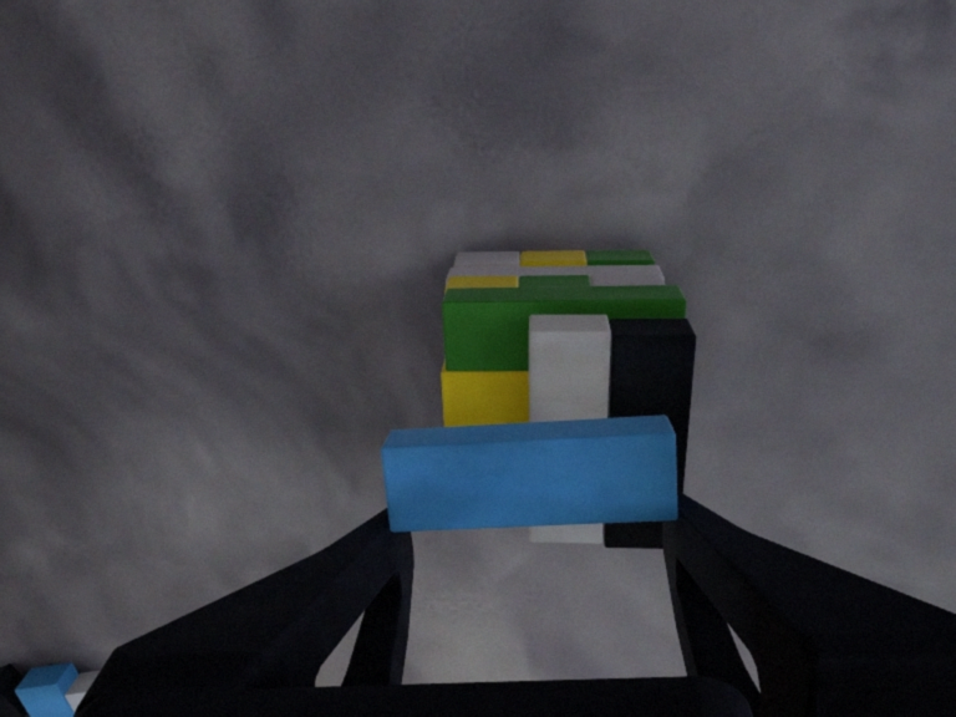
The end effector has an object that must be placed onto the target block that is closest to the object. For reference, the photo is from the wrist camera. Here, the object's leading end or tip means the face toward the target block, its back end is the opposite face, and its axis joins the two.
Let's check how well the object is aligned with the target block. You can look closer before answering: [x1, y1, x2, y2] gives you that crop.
[300, 170, 760, 630]
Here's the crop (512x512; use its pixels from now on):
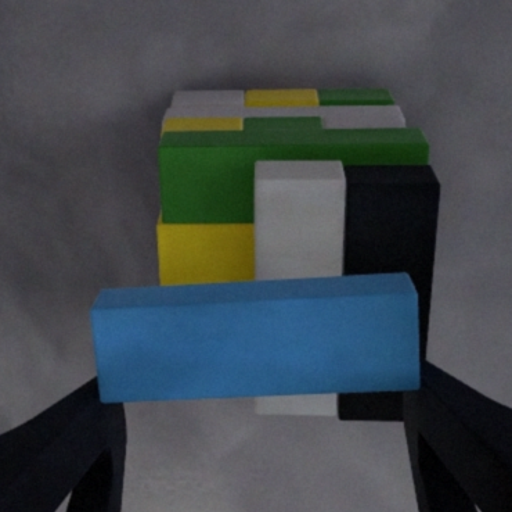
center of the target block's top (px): (207, 262)
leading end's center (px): (254, 325)
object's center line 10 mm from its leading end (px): (254, 349)
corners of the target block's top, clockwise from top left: (154, 224), (256, 223), (257, 298), (160, 299)
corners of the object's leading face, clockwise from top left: (100, 288), (408, 271), (410, 363), (110, 377)
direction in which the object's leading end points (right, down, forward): [0.08, -0.25, 0.97]
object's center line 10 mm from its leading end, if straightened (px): (254, 358)
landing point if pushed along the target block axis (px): (256, 250)
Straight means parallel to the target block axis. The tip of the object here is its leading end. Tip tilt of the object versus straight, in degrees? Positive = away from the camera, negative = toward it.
+9°
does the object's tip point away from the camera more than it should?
yes
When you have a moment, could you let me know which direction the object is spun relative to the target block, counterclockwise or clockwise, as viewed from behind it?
Counterclockwise
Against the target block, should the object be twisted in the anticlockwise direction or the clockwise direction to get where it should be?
clockwise
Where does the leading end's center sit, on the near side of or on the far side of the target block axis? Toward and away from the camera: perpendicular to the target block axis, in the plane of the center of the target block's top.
near side
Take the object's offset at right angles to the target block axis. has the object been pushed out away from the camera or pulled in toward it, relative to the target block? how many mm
pulled in toward the camera, 3.4 mm
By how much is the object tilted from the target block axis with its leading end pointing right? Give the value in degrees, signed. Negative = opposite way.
1
